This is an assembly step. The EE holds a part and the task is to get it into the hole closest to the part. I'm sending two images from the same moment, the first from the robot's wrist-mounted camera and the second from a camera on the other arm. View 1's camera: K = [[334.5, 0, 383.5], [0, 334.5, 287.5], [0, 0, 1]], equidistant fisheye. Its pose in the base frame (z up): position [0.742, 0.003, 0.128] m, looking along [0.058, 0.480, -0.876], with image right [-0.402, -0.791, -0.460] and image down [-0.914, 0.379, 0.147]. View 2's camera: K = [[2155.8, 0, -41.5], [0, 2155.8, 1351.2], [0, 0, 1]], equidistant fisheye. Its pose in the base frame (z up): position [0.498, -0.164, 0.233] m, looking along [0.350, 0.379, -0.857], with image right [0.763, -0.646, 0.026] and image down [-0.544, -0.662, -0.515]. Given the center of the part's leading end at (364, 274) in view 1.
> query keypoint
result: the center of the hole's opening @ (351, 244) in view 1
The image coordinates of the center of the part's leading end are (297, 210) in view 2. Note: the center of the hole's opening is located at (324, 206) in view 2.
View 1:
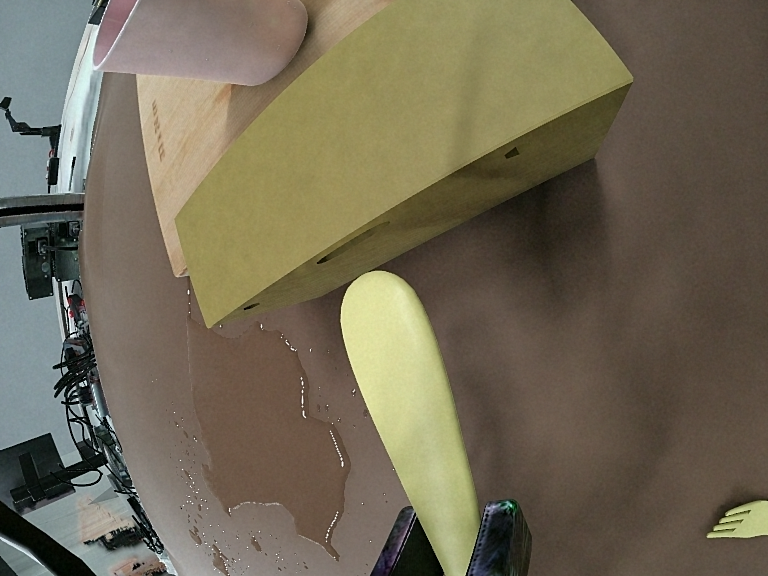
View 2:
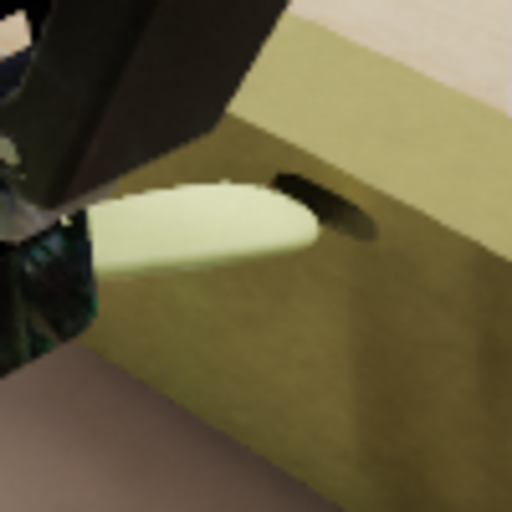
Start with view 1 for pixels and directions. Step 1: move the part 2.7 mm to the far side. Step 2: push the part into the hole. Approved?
Not yet. Swing the part's rear end 5° right and 8° to the far side, pivoting on its leading end. Then make that move, and guide it straight in.

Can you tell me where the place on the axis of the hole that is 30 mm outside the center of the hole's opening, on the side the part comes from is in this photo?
(400, 356)

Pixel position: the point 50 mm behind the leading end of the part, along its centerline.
(432, 474)

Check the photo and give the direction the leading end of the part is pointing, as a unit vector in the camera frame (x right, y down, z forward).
[-0.31, -0.93, 0.20]

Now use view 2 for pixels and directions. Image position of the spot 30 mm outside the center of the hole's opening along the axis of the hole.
(198, 252)

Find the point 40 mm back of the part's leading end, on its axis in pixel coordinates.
(124, 238)

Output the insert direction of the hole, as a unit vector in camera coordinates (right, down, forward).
[0.76, -0.54, 0.35]

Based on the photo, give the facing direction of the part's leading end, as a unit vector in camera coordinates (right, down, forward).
[0.75, -0.45, 0.48]

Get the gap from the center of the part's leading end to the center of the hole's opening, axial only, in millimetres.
8.6 mm

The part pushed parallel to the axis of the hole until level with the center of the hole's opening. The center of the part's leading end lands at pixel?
(332, 198)

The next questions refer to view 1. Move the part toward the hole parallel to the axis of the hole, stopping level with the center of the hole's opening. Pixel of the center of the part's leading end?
(350, 241)

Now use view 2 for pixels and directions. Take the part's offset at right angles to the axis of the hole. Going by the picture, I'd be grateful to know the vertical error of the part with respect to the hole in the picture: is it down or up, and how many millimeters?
Up, 0.9 mm

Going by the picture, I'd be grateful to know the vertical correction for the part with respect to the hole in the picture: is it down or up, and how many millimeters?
Down, 0.9 mm
